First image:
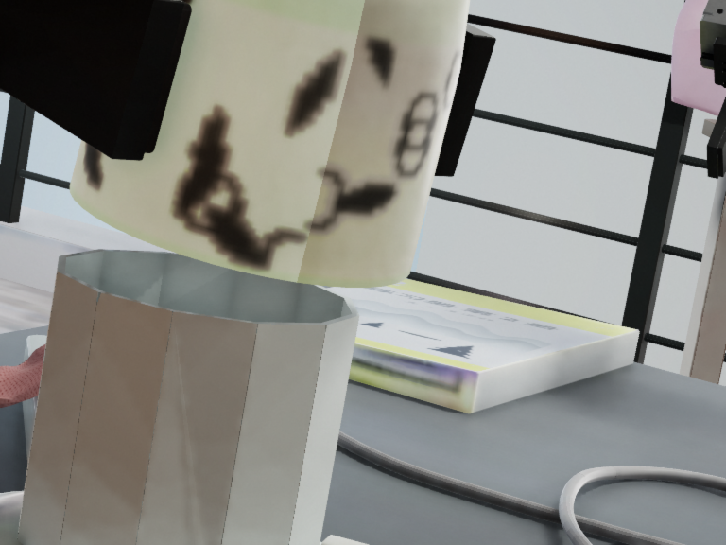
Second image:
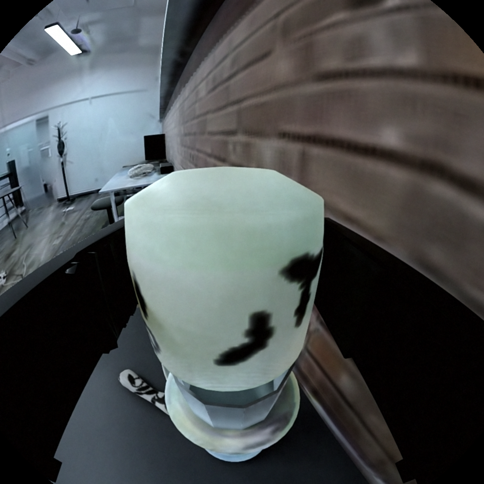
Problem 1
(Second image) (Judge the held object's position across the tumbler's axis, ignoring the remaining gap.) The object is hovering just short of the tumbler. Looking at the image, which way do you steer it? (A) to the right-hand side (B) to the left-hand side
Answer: A
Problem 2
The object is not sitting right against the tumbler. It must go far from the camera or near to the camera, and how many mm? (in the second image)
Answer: Near to the camera, by 5.1 mm.
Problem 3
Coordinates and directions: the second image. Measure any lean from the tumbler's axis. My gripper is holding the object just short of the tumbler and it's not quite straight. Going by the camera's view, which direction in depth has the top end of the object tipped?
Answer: Away from the camera
